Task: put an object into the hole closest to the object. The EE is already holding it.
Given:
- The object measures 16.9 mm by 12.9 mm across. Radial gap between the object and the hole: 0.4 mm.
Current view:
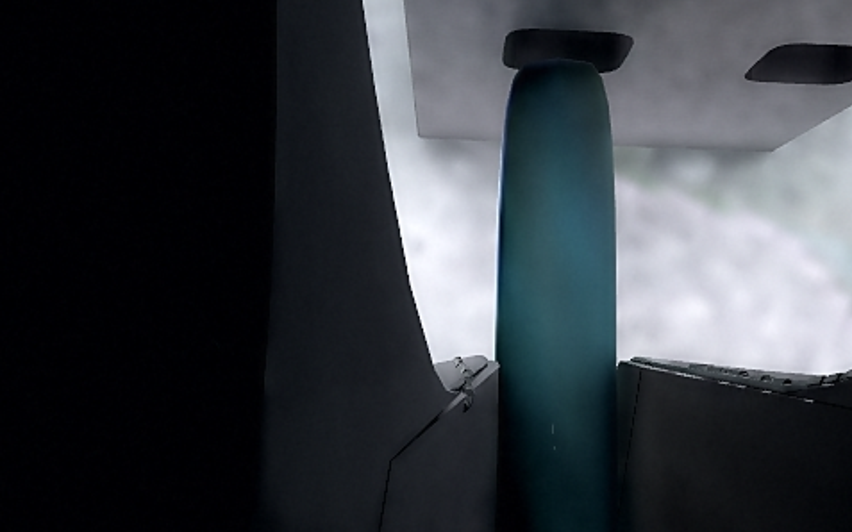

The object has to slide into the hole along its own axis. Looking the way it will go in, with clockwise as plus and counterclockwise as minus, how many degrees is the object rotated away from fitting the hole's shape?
-7°

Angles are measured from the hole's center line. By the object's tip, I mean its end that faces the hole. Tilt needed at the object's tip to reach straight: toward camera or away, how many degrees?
Toward, 10°

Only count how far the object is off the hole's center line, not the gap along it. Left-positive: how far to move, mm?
-0.6 mm

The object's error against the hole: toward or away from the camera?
Away

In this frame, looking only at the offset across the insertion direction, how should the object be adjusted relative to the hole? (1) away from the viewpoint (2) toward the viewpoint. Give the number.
2

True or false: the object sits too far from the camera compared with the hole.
True

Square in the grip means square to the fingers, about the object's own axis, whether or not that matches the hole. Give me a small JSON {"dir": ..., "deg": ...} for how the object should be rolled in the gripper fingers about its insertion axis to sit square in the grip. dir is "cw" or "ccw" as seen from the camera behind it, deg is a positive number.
{"dir": "cw", "deg": 4}

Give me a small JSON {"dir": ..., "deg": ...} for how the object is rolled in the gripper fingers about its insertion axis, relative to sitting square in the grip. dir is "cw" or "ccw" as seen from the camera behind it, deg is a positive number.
{"dir": "ccw", "deg": 4}
